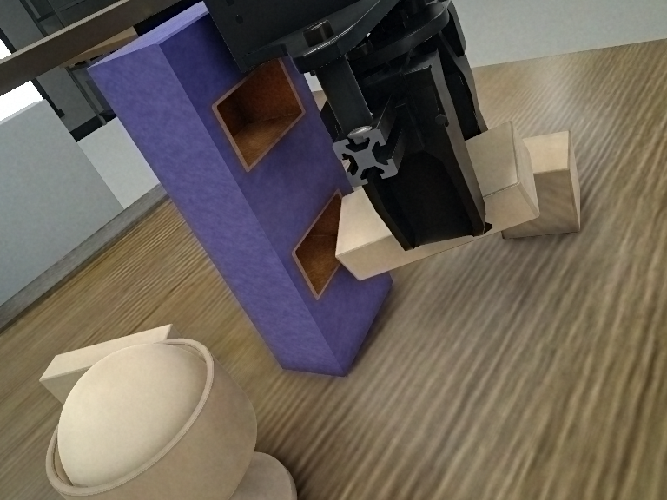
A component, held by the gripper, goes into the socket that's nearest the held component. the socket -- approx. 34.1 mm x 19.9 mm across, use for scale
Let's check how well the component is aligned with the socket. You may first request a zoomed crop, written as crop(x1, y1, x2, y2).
crop(190, 70, 550, 430)
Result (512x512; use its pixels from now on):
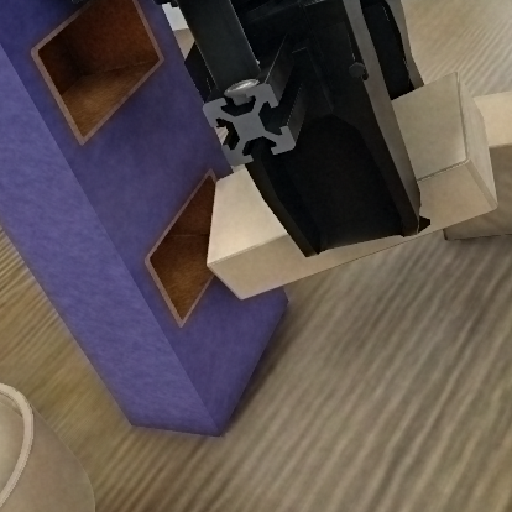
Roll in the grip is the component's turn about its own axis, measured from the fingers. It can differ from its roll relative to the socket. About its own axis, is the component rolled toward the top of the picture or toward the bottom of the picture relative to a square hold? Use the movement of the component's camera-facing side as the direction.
Down
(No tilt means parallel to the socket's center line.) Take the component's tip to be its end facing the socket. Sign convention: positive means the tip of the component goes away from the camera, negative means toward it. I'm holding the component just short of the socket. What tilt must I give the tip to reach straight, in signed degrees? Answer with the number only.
3
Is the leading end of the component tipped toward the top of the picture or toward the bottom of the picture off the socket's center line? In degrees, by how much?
Down, 18 deg
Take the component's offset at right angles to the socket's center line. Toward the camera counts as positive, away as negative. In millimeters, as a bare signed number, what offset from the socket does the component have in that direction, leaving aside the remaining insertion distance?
2
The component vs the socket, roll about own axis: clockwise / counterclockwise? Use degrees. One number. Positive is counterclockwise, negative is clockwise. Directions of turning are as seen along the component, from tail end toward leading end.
12
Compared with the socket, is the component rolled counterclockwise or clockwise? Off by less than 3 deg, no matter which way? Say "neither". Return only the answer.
Counterclockwise
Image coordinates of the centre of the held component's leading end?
[227, 239]
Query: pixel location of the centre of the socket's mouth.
[197, 245]
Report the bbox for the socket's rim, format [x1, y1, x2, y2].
[148, 172, 237, 322]
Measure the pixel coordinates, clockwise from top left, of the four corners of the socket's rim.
[210, 172], [237, 233], [182, 322], [148, 258]
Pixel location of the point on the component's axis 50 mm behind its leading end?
[427, 157]
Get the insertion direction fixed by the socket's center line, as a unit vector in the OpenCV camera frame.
[-0.83, 0.02, 0.56]
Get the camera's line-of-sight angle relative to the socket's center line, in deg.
55 deg
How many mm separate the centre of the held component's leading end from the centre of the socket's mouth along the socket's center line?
10 mm
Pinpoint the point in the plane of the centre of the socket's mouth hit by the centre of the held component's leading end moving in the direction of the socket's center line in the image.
[191, 240]
